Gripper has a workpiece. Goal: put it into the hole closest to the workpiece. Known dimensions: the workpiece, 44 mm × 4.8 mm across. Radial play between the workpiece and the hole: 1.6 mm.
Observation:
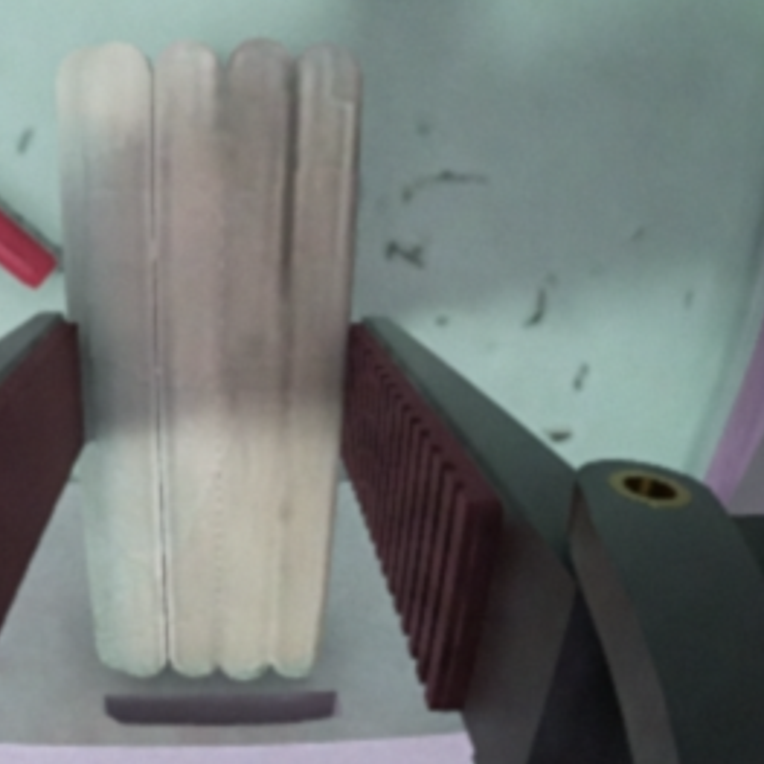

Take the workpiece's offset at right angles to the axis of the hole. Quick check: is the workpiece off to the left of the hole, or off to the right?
It's off to the left.

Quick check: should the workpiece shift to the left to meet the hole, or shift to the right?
It should shift to the right.

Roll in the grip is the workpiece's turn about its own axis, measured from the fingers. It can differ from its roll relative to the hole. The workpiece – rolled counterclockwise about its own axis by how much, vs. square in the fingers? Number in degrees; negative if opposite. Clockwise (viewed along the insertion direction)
0

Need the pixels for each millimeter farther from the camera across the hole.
4.0

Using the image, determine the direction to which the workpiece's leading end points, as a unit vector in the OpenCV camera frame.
[-0.01, 0.89, 0.46]

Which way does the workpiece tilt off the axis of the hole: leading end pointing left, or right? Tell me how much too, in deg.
right, 1°

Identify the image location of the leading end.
(209, 671)

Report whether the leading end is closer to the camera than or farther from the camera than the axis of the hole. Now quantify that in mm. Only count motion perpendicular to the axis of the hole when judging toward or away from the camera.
farther, 7.1 mm

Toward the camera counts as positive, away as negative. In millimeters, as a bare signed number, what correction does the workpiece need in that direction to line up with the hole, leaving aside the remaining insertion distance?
7.1

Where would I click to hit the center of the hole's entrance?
(222, 709)

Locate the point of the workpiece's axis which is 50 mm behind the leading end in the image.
(208, 445)

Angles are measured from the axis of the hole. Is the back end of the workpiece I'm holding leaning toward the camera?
No.

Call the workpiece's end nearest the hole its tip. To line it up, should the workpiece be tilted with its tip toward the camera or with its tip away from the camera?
Tilt it 7° with its tip away from the camera.

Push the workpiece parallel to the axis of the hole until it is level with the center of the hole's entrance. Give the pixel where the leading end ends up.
(209, 681)

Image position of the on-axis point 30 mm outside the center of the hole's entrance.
(227, 602)

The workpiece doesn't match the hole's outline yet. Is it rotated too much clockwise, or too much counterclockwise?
It's rotated too much clockwise.

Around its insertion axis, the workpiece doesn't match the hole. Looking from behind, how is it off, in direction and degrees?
Clockwise by 3°

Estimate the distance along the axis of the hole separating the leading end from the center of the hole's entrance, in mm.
3.2 mm
